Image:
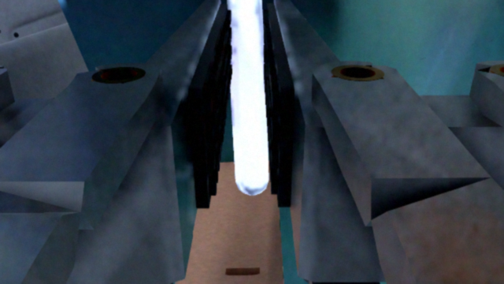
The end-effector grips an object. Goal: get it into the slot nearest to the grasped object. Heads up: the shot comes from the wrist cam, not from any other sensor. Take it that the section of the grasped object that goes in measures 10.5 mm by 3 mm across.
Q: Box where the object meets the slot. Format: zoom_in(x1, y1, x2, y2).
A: zoom_in(90, 24, 350, 284)
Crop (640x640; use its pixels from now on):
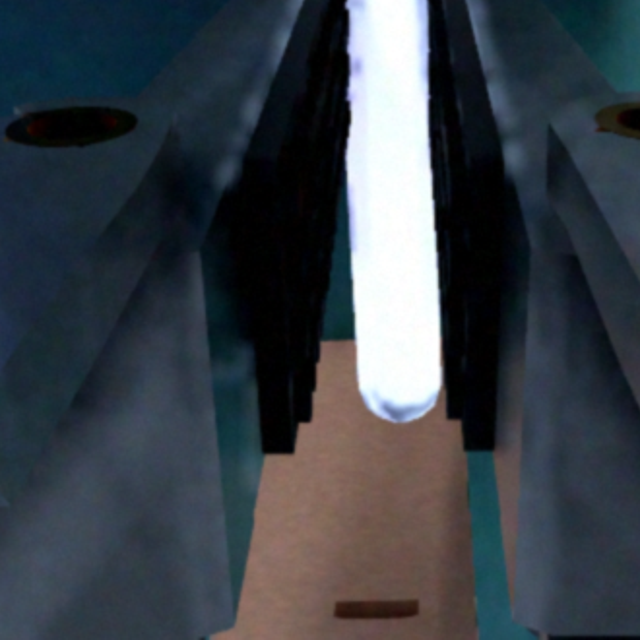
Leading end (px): (401, 418)
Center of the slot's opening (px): (376, 609)
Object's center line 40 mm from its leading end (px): (387, 101)
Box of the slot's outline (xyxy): [334, 599, 418, 619]
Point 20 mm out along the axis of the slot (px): (367, 481)
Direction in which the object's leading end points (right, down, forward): [0.04, 0.97, 0.23]
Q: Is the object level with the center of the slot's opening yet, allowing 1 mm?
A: No
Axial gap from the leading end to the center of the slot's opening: 27.5 mm
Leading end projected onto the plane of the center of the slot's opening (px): (410, 597)
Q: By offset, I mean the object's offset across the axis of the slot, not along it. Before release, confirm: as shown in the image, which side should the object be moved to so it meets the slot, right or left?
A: Left
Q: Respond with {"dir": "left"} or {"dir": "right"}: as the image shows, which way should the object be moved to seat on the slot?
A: {"dir": "left"}
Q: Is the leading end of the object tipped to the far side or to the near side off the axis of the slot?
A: Near side
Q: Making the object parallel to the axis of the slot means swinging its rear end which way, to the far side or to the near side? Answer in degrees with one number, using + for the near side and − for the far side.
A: 9
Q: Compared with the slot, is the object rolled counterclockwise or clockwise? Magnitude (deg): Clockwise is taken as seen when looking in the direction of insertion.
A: Counterclockwise, 2°
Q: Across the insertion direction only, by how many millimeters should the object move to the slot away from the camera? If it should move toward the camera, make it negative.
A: -2.1 mm
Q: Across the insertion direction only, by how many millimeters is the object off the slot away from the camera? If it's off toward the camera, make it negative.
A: +2.1 mm
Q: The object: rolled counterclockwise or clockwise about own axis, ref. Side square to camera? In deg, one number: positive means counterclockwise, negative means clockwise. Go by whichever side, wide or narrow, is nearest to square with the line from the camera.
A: -1
